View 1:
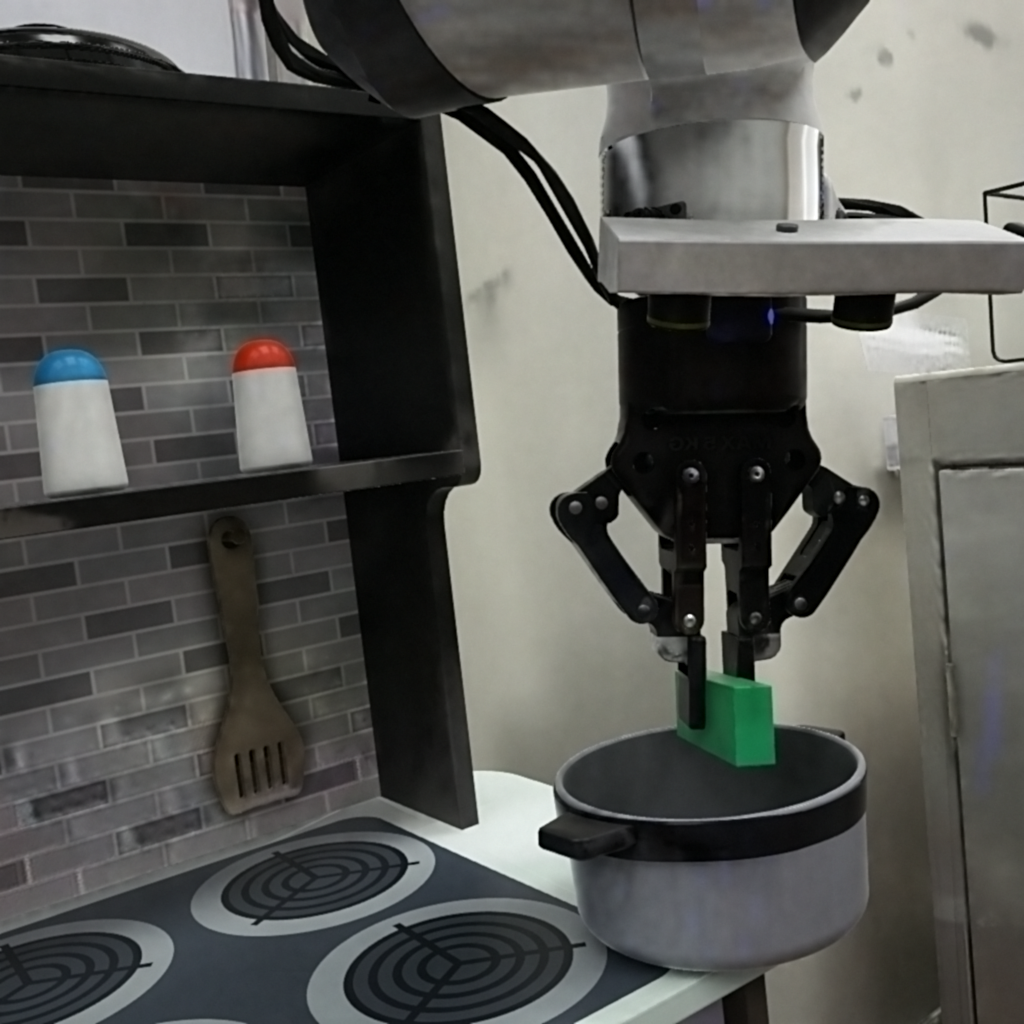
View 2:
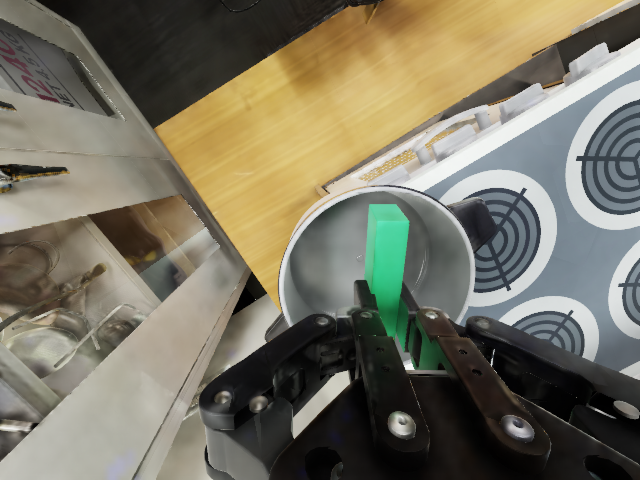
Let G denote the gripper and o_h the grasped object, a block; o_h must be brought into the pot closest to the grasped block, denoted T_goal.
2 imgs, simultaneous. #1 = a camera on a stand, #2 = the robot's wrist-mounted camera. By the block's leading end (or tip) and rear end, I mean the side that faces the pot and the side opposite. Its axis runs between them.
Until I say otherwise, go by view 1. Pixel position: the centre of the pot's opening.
(706,764)
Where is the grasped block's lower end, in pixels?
(721,748)
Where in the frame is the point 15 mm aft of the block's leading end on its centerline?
(719,711)
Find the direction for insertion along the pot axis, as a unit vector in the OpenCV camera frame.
[0.12, 0.99, 0.07]
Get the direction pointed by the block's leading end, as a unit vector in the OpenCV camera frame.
[0.04, 1.00, -0.08]
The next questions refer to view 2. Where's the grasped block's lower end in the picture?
(376,278)
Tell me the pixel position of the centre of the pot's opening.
(379,286)
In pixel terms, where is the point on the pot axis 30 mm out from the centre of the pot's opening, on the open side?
(394,309)
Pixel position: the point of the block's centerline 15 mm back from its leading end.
(380,291)
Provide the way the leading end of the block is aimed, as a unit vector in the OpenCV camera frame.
[0.01, -0.38, 0.93]
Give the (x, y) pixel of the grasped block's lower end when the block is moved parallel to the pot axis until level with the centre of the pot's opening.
(372,273)
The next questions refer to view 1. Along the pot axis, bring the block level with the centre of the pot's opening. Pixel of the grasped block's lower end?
(723,769)
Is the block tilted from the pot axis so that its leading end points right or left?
left
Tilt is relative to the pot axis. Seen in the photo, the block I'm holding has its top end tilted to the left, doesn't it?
No
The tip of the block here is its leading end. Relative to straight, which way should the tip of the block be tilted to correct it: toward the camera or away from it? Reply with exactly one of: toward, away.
away
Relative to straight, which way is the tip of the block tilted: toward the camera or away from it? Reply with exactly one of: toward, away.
toward
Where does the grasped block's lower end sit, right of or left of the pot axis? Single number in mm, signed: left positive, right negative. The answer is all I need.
-7
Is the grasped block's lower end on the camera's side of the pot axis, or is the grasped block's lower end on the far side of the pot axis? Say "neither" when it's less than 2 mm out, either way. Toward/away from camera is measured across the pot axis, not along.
camera's side
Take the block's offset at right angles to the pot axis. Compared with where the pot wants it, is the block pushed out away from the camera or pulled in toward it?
Pulled in
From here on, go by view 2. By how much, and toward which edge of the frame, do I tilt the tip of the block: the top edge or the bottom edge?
8° toward the bottom edge
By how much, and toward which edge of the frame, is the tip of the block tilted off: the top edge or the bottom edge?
8° toward the top edge
